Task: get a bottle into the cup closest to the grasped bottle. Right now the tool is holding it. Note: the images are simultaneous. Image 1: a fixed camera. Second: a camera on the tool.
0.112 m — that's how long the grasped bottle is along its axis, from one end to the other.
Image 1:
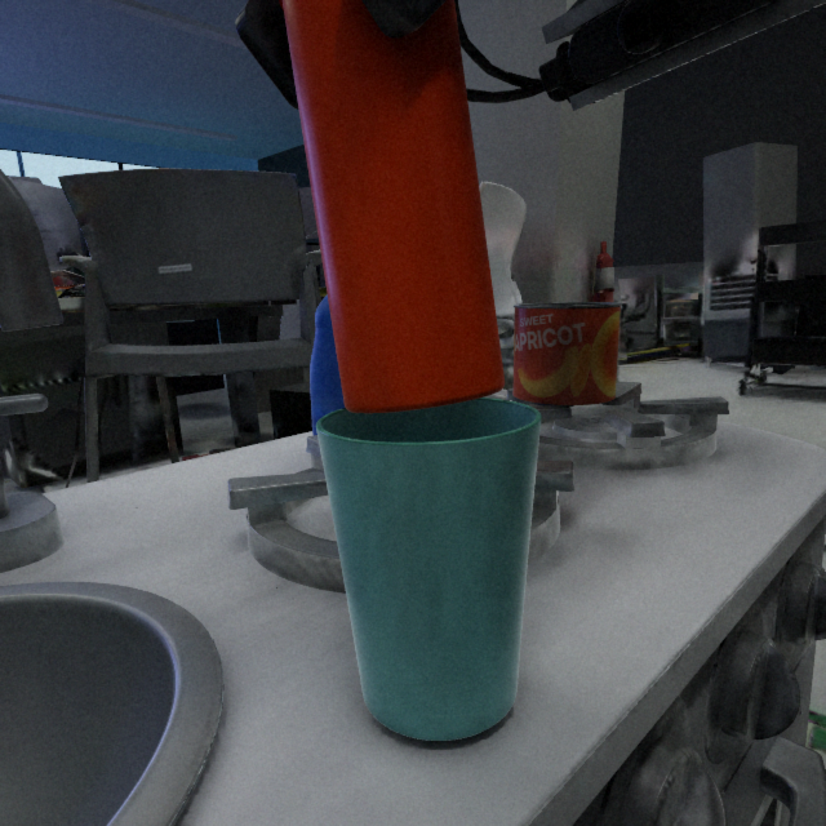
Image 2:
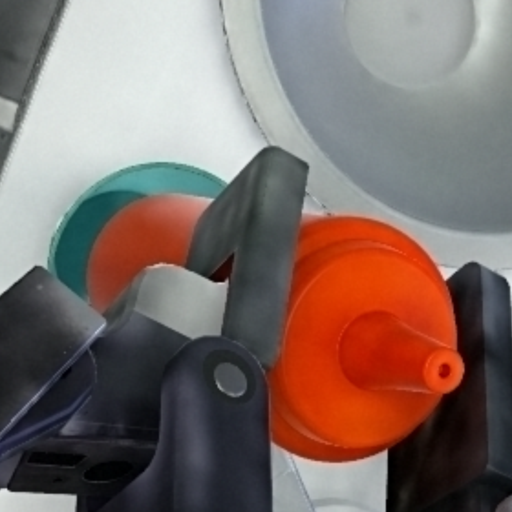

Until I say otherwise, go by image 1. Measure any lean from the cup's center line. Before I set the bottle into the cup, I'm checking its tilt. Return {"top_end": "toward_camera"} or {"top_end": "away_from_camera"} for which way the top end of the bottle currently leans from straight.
{"top_end": "away_from_camera"}
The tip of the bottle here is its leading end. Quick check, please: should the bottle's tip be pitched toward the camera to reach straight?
No
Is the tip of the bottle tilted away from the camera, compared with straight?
No
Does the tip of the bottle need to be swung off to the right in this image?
No.
